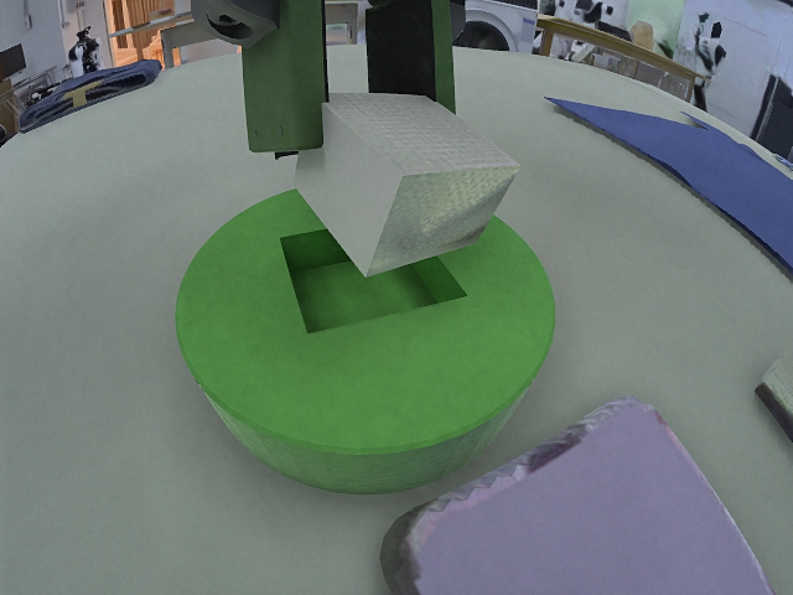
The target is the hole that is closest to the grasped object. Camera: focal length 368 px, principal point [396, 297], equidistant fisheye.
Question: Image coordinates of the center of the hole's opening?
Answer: [364, 263]
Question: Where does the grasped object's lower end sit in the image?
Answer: [386, 212]
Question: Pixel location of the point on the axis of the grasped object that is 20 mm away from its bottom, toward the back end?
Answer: [418, 128]
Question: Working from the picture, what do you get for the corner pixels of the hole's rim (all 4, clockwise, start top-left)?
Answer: [280, 237], [409, 215], [467, 296], [301, 335]
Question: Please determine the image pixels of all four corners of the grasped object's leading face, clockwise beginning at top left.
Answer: [293, 184], [404, 169], [475, 243], [360, 279]
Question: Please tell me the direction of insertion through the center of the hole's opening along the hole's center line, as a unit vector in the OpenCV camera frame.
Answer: [-0.05, 0.71, 0.70]
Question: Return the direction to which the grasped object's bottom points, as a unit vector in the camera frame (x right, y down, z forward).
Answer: [-0.30, 0.61, 0.74]
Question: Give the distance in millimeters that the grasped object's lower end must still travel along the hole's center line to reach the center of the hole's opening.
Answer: 13 mm
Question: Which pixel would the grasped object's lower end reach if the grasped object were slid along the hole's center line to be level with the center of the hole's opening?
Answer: [384, 262]
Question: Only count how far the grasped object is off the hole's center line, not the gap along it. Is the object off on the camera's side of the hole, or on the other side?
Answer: the other side
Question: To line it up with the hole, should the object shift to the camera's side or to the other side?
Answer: the camera's side
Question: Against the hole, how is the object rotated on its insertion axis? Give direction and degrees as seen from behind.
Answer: Anticlockwise 16.0°
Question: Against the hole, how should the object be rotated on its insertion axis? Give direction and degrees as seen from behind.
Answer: Clockwise 16.0°
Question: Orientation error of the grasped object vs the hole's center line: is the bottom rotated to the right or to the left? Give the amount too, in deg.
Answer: Left, 14.2°
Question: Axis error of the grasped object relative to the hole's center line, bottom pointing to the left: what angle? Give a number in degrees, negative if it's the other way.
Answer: +14.2
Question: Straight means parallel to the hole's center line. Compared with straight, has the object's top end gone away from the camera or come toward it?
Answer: Toward
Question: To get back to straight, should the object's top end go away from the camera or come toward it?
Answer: Away
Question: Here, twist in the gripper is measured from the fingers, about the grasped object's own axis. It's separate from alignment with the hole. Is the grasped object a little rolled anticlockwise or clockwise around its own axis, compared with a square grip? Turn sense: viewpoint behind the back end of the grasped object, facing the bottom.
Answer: Clockwise
